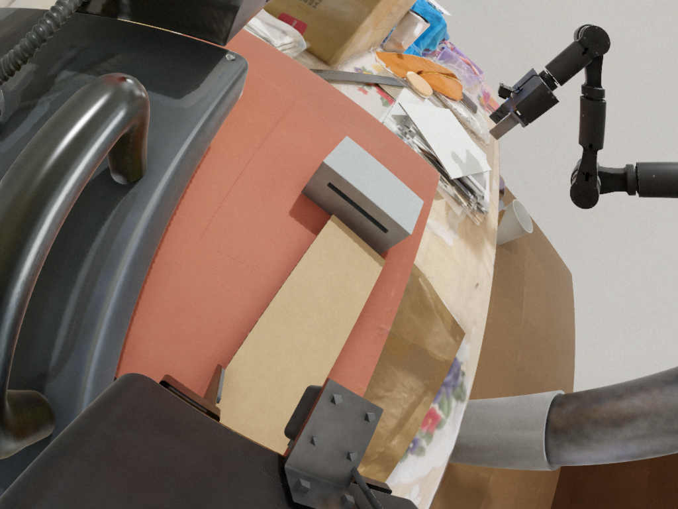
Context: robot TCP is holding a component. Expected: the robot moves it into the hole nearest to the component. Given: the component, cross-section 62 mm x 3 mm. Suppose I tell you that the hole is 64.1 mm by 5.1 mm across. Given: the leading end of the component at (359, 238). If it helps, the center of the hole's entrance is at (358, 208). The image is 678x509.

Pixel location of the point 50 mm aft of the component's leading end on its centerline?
(333, 283)

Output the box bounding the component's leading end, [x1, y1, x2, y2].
[331, 214, 386, 262]

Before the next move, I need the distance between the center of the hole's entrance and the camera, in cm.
24.6 cm

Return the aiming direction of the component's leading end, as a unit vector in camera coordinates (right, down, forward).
[0.44, -0.70, 0.56]

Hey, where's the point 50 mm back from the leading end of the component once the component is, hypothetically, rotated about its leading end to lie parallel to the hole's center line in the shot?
(334, 283)

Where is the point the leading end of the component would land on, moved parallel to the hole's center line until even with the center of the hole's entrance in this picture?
(364, 230)

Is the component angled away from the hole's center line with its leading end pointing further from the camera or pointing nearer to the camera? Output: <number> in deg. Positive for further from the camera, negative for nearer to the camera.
-1.1

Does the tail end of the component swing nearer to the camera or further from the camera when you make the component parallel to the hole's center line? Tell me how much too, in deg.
Nearer, 1.1 degrees

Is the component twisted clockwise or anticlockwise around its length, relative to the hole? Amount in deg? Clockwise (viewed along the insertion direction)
Clockwise, 3.1 degrees

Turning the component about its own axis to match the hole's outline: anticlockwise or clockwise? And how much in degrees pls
Anticlockwise, 3.1 degrees

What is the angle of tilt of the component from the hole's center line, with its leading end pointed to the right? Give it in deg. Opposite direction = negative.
+1.0

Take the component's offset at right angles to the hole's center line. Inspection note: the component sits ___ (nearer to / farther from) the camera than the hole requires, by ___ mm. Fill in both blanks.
Farther from, 20.3 mm

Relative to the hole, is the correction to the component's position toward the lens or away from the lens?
Toward the lens
